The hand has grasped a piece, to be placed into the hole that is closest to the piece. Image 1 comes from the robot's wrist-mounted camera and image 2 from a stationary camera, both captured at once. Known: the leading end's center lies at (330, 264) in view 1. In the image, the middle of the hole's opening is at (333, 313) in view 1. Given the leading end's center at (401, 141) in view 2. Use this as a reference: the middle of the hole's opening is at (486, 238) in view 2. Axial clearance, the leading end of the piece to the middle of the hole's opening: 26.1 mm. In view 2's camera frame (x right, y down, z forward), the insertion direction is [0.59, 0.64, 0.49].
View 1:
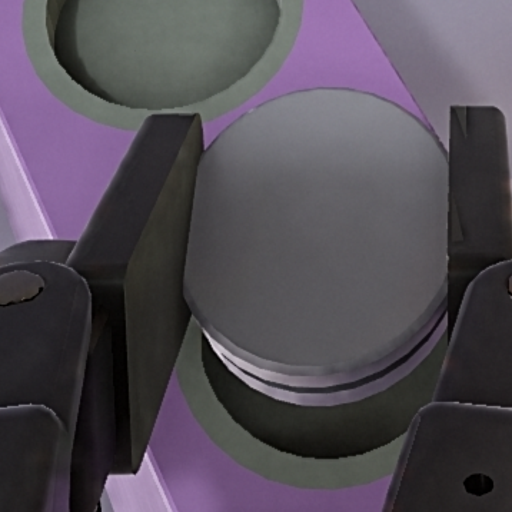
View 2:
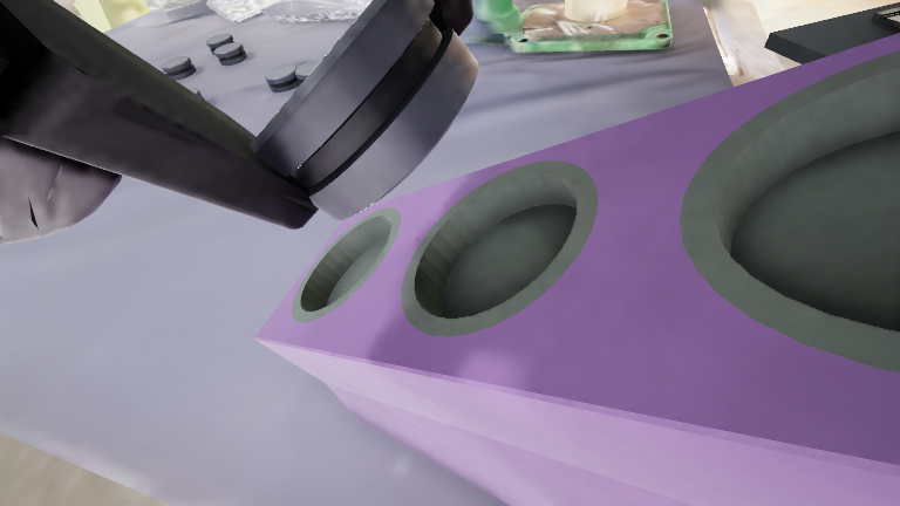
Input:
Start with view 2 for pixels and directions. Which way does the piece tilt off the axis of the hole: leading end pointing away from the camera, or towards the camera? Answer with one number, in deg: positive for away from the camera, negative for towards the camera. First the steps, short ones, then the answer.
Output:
Leading end at (401, 141)
10 mm back along its center line: (353, 94)
If it were straight, that would be at (357, 89)
The difference has a component of 0.1 px towards the camera
At about 0.56 px/mm, that's 0.1 / 0.56 = 0.2 mm
Its rear end leans asin(0.2 / 10) = 1° that way, so its leading end points away from the camera
Answer: 1

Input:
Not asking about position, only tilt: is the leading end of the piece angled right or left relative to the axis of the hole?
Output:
right

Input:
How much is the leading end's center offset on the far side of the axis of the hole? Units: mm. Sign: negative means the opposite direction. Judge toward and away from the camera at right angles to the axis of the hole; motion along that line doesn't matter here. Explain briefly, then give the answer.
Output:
View 2: leading end at (401, 141), hole at (486, 238)
View 1: leading end at (330, 264), hole at (333, 313)
Let g be the gap along the axis, d the offset away from view 2's camera, and s the offset to the right in view 2
s ≈ -0.6 mm
In view 2 it looks 21.0 mm out along the axis: 0.85 g + 0.52 d = 21.0
In view 1 it looks 5.6 mm out along the axis: 0.29 g + 0.95 d - 0.12 s = 5.6
Solving: g = 26.0 mm, d = -2.1 mm
Answer: -2.1

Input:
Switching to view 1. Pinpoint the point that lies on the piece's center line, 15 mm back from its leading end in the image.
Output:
(320, 221)

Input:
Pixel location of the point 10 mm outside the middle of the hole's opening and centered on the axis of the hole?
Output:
(334, 290)

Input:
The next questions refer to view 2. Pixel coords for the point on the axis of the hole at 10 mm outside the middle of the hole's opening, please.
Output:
(457, 203)

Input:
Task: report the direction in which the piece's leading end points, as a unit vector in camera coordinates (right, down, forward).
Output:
[0.66, 0.56, 0.50]

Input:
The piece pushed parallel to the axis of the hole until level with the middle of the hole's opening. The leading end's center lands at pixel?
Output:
(488, 245)

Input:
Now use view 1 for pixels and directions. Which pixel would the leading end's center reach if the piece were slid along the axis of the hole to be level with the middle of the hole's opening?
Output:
(325, 328)

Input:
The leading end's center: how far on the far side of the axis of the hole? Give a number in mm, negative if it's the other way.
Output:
-2.1
